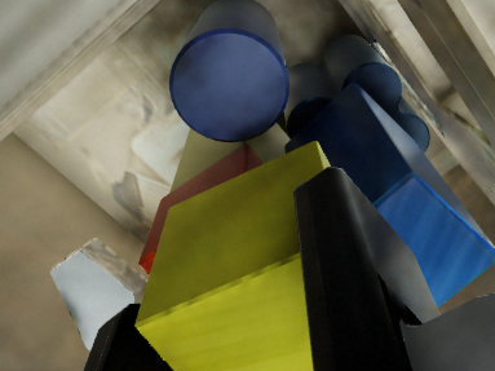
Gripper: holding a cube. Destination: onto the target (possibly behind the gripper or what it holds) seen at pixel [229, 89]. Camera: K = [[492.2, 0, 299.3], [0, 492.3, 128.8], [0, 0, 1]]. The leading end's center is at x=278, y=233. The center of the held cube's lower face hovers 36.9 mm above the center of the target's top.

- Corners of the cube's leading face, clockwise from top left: x=167, y=206, x=316, y=138, x=378, y=257, x=245, y=313
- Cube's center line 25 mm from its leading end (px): x=284, y=342
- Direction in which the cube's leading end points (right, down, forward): [-0.07, -0.42, 0.90]
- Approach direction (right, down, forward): [-0.09, -0.38, 0.92]
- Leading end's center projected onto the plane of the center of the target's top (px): x=271, y=149
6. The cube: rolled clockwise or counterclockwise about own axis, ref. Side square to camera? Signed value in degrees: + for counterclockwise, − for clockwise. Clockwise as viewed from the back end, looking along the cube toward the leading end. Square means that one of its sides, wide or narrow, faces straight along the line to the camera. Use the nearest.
+24.0
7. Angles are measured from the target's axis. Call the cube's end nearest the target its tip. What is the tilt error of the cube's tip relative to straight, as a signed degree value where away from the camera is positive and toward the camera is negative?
-2.5°
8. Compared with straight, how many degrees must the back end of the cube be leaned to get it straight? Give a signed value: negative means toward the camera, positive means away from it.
-2.5°
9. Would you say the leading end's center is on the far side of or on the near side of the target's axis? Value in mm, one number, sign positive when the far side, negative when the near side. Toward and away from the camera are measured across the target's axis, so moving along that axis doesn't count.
+16.0
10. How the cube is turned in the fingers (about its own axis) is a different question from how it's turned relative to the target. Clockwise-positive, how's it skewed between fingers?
+12.2°
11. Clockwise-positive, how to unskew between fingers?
-12.2°
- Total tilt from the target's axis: 2.6 deg
